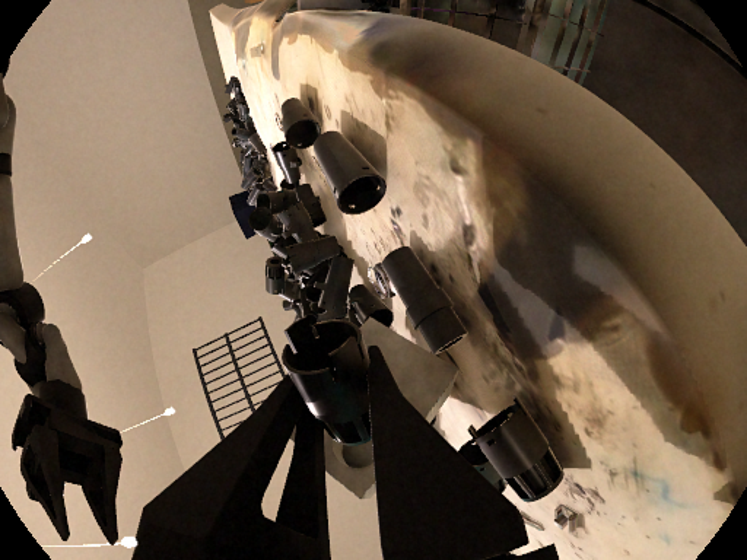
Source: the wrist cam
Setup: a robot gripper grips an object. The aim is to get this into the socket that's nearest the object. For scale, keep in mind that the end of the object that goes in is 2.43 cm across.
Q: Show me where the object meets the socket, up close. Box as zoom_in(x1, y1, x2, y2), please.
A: zoom_in(240, 320, 470, 550)
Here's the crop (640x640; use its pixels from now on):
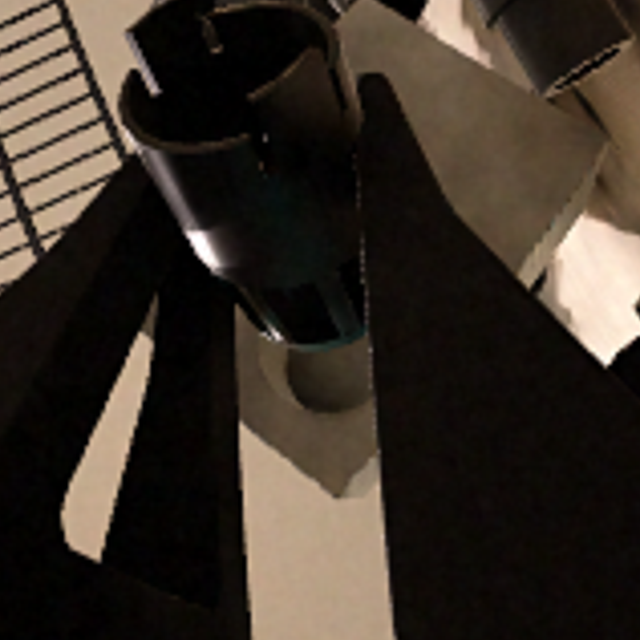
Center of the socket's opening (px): [327, 346]
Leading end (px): [324, 286]
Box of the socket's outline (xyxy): [258, 281, 398, 412]
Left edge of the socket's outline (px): [258, 344]
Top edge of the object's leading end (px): [334, 225]
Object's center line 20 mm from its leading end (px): [278, 188]
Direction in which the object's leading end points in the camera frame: [0.23, 0.87, 0.43]

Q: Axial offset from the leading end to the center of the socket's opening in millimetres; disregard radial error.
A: Can't tell exactly from nearly end-on: about 32 to 48 mm. A side view would help.
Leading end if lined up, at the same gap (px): [281, 293]
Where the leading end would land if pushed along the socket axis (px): [359, 340]
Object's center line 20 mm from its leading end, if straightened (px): [296, 243]

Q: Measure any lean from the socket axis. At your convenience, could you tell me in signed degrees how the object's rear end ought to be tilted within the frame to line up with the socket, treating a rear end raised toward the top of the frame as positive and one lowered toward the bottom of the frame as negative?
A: -21°

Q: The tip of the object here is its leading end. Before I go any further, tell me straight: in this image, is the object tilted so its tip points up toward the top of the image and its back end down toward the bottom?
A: No

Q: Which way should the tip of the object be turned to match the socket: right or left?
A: Left

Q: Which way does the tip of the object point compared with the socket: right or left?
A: Right

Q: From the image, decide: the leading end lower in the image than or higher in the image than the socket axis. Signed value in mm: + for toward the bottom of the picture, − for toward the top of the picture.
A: -1.0
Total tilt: 23°
